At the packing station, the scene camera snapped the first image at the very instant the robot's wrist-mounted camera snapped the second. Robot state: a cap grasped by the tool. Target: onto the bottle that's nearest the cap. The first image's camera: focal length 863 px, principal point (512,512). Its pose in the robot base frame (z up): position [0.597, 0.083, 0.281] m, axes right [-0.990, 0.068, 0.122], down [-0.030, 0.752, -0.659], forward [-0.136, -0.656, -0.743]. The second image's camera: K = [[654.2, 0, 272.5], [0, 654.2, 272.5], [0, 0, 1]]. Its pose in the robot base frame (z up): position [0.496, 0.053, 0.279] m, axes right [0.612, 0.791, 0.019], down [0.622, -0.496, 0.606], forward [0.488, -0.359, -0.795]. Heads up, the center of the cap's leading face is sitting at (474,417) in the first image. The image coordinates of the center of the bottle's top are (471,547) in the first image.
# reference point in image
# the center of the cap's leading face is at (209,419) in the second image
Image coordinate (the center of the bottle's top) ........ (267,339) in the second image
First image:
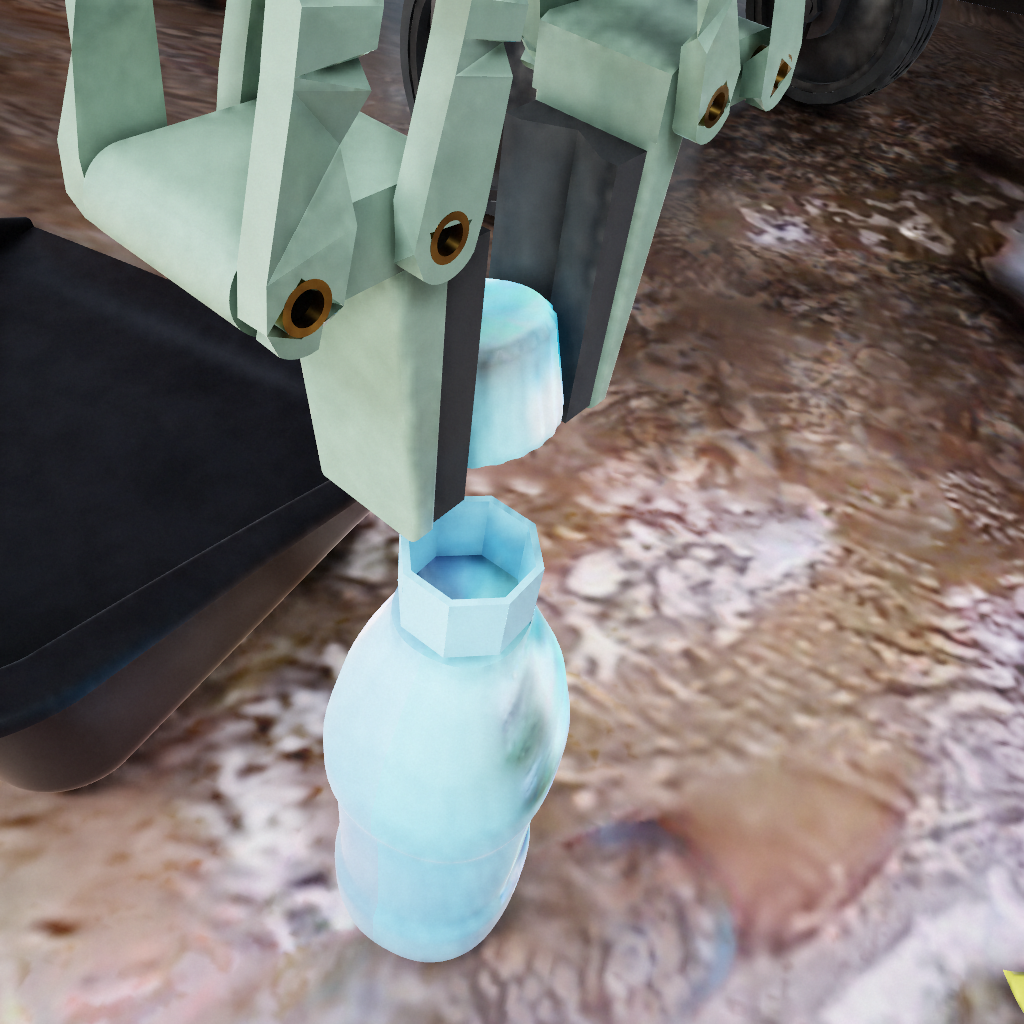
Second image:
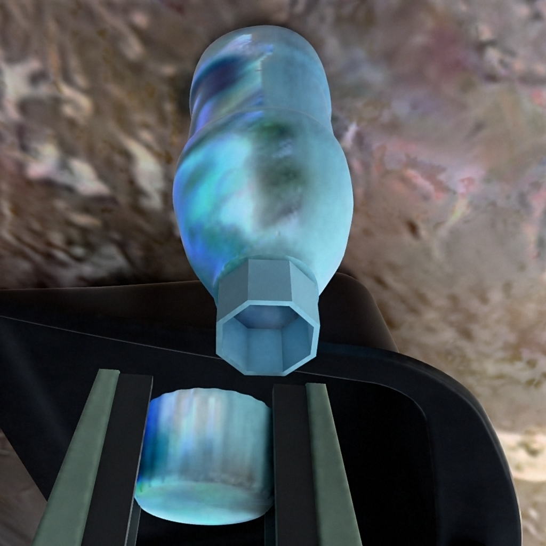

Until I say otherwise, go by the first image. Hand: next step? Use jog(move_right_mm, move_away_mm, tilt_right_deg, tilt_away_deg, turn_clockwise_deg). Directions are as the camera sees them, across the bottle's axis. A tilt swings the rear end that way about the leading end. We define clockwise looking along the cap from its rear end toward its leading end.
jog(2.6, -17.2, 12, -9, 0)
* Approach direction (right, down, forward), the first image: [-0.12, 0.66, 0.74]
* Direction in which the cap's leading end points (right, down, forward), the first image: [0.07, 0.78, 0.63]
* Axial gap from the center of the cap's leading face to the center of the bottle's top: 15.3 mm
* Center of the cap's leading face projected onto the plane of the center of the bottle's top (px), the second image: (213,372)
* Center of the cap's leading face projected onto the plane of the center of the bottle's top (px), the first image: (467,476)
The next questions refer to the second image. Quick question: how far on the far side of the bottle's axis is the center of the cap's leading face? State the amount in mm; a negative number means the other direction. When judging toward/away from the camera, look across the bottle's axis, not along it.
11.6
